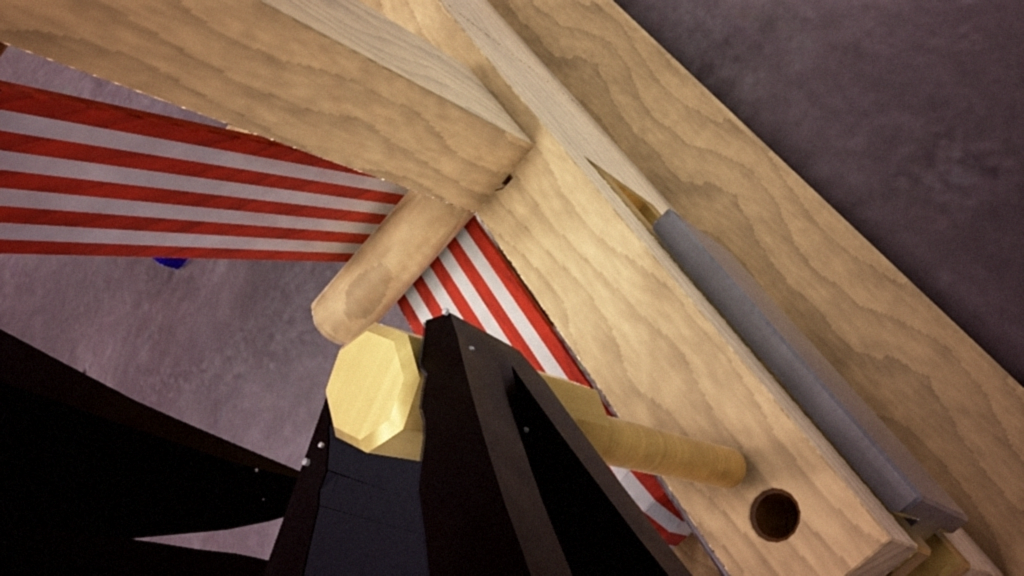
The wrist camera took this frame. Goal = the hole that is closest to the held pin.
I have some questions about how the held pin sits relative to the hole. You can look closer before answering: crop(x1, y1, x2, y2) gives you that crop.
crop(620, 340, 850, 570)
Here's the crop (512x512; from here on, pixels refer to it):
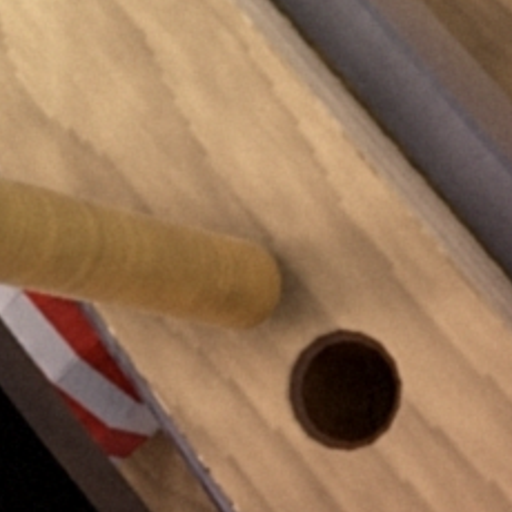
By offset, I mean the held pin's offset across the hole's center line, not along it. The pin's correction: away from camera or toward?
Toward the camera.
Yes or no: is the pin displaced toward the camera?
No
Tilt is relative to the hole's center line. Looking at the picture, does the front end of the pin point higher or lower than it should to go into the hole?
higher
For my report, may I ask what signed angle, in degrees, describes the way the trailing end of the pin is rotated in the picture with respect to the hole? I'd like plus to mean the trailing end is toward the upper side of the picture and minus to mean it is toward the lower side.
-3.4°
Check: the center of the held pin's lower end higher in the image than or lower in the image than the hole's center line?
higher
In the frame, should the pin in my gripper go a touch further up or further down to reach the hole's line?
down
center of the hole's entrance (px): (343, 389)
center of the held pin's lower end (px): (248, 287)
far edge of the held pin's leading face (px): (209, 274)
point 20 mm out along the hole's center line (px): (202, 344)
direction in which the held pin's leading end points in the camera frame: [0.61, 0.24, 0.75]
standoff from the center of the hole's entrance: 2 mm
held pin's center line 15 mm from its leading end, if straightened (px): (141, 248)
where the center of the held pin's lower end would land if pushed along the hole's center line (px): (259, 291)
